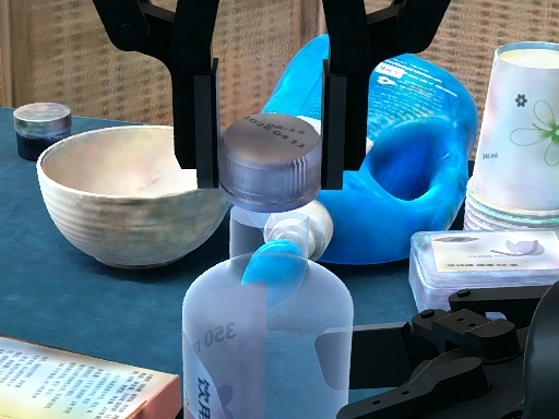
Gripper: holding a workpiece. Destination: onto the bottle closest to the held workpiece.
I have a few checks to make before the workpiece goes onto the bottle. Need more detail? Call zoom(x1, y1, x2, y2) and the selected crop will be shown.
zoom(180, 100, 340, 260)
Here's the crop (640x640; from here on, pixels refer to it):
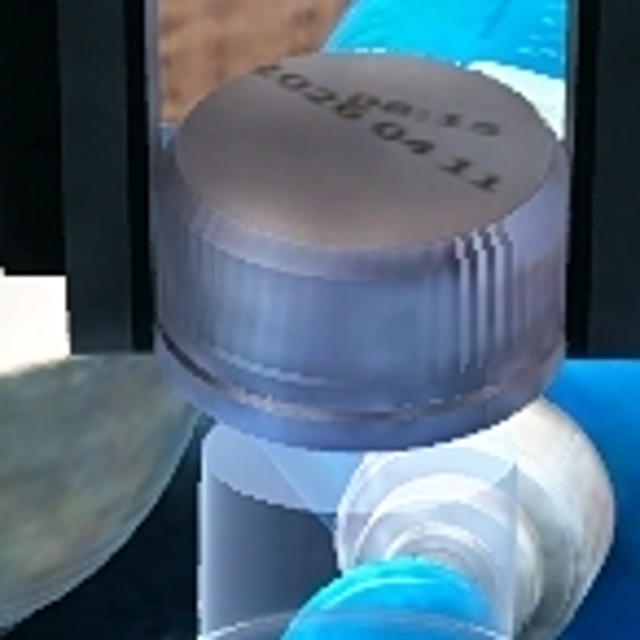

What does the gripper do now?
Swing the workpiece's back end 12° farther from the camera, pivoting on its leading end. Move the workpiece 4.9 mm closer to the camera. Then push it straight on.

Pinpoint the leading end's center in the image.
(362, 336)

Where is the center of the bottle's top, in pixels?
(359, 449)

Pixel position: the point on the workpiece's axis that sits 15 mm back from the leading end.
(361, 175)

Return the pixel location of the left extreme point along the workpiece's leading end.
(154, 336)

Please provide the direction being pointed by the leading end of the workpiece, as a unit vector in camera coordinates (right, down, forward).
[0.00, 0.82, 0.57]

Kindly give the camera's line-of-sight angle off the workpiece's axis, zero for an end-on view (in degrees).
56°

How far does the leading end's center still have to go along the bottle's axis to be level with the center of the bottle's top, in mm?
7.7 mm

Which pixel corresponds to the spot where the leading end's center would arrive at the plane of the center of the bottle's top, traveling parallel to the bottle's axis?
(361, 425)
